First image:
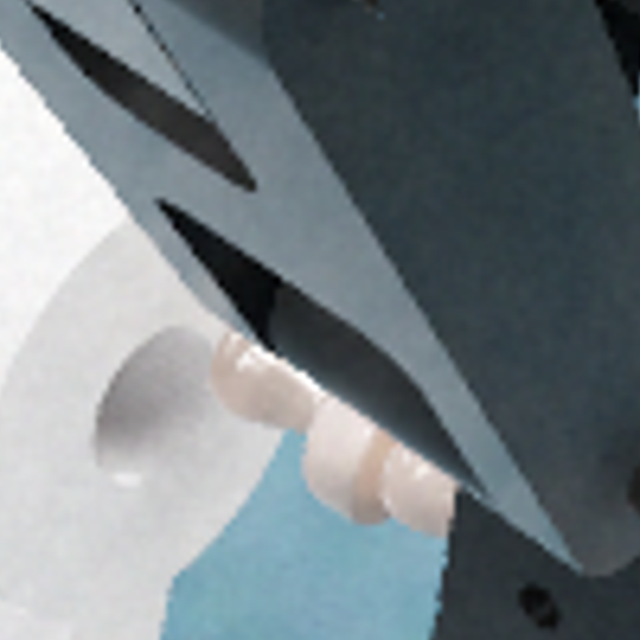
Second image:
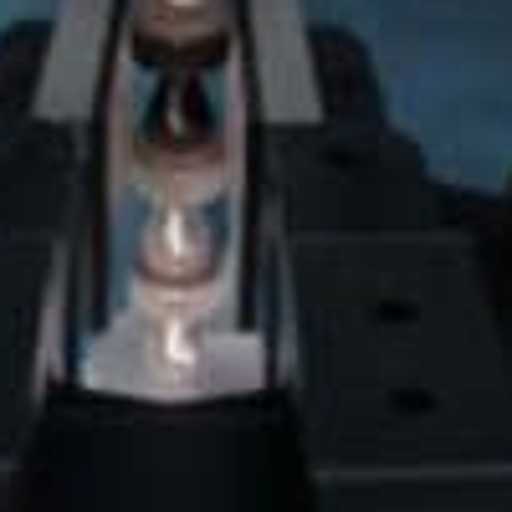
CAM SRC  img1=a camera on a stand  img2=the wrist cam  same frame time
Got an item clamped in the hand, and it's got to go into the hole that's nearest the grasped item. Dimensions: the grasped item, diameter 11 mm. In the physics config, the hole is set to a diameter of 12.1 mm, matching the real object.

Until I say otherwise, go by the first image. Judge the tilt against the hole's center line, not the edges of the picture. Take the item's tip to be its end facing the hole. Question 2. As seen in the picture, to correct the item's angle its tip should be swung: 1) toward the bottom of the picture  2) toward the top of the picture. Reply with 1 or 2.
1
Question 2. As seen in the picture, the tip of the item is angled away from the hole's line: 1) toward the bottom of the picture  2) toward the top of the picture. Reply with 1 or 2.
2
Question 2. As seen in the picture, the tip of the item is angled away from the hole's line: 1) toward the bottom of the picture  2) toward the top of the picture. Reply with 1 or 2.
2
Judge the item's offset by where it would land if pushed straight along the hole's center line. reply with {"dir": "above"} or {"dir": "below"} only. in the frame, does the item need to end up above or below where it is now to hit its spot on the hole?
{"dir": "below"}
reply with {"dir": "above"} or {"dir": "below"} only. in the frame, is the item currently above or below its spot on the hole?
{"dir": "above"}
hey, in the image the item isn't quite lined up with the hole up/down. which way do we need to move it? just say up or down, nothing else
down
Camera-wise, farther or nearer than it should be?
Farther
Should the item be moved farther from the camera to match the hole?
No
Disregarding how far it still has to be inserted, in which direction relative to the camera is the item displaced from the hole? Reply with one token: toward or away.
away
